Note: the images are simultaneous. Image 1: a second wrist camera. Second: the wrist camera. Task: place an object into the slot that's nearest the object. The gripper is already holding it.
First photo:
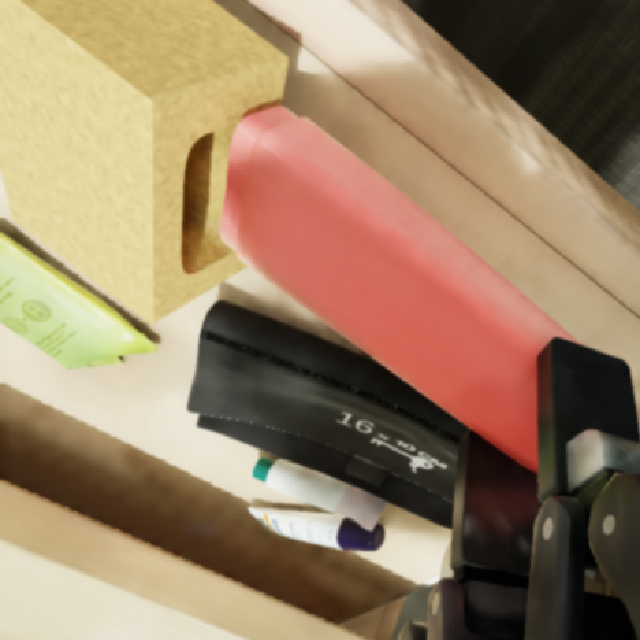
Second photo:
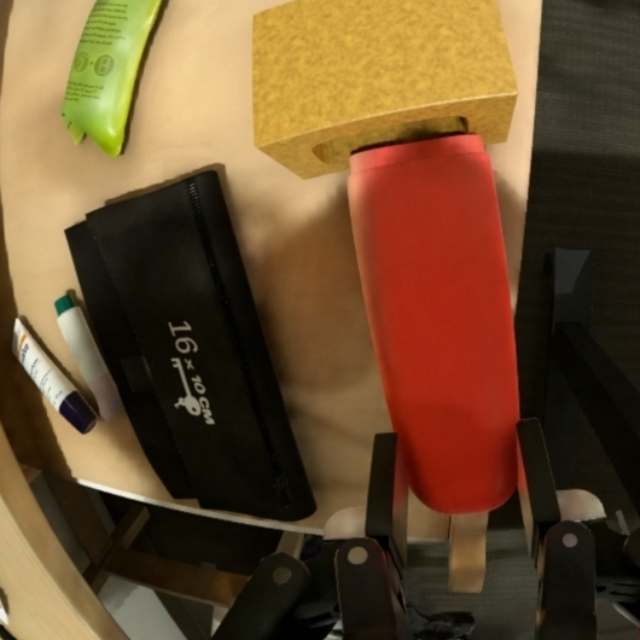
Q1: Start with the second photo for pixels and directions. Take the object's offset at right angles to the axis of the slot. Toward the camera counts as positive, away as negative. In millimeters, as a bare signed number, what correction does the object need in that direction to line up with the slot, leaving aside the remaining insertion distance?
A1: 7.6

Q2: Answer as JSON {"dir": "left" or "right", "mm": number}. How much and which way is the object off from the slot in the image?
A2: {"dir": "right", "mm": 7.0}
